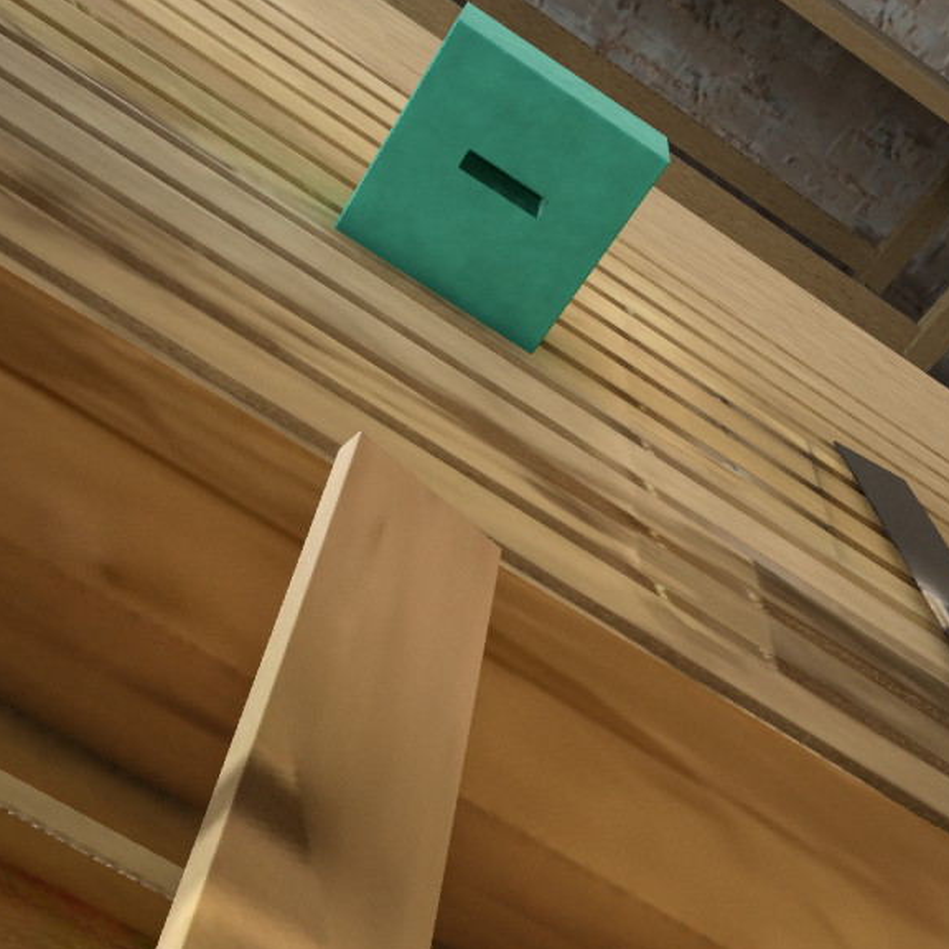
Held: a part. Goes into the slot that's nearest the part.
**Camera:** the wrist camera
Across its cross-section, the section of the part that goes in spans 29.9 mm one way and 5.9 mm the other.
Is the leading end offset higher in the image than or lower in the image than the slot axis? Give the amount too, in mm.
Higher, 19 mm
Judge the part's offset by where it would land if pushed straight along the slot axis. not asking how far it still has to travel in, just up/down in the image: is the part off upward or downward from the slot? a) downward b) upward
b
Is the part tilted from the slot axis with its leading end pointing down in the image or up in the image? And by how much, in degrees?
Up, 9.0°
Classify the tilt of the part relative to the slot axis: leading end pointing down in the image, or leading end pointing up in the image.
Up
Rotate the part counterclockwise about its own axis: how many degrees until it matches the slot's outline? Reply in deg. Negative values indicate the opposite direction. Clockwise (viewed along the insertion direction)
11.3
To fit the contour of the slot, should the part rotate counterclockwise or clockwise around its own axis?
Counterclockwise
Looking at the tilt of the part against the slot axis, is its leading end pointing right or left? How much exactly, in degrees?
Right, 2.2°
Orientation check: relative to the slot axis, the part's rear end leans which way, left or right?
Left
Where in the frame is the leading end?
(421, 499)
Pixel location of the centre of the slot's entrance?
(503, 184)
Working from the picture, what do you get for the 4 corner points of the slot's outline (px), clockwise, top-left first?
(469, 148), (549, 201), (537, 219), (457, 167)
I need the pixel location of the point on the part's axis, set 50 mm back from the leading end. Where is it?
(358, 737)
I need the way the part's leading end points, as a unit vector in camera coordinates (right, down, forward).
[0.15, -0.62, 0.77]
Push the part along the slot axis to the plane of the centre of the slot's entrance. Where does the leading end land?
(521, 127)
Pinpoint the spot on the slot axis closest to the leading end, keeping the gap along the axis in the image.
(390, 597)
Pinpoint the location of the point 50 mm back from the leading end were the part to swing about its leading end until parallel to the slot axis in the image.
(370, 691)
